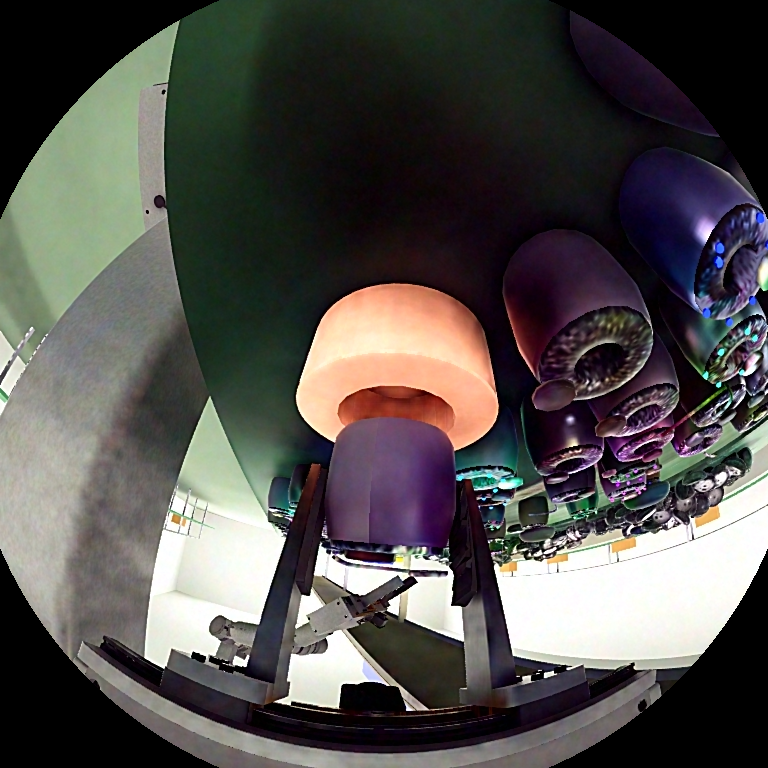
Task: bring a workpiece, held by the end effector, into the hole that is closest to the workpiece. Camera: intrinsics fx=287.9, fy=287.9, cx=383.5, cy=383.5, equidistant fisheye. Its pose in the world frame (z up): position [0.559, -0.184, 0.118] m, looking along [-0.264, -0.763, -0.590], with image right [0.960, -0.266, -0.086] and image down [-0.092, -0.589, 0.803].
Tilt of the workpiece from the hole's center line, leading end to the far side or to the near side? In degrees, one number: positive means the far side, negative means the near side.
-3
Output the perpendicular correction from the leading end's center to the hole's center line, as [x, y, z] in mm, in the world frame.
[0.1, 0.6, 0.0]
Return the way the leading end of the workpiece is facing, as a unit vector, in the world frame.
[0.01, 0.04, -1.00]
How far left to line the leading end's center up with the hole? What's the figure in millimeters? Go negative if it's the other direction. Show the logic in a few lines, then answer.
Leading end at [394, 442], hole at [396, 420]
Gap along the axis ≈ 10.5 mm
Pushed straight in, it lands at [396, 421]
Its miss has a component of 0.1 px right
Scale that way ≈ 2.24 px/mm
Offset = 0.1 / 2.24 = 0.0 mm
So: 0.0
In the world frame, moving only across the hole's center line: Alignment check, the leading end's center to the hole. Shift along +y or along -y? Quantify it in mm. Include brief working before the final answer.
Move right ≈ 0.0 mm, along [0.96, -0.27, 0.00]
Move to the far side ≈ -0.6 mm, along [-0.27, -0.96, 0.00]
y: 0.0 × -0.27 + -0.6 × -0.96 = 0.6 mm
So: 0.6 mm +y
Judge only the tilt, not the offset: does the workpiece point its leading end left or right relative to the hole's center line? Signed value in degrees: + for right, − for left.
0
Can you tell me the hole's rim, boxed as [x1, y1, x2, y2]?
[337, 385, 455, 444]
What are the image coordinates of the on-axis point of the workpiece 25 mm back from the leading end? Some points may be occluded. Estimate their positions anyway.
[390, 499]
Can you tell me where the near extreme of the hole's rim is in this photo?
[398, 385]
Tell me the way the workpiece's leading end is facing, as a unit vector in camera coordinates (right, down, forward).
[0.08, -0.83, 0.55]
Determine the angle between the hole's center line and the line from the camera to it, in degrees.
61
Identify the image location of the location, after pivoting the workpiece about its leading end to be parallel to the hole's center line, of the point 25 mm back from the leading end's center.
[390, 498]
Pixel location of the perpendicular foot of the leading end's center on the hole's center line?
[394, 441]
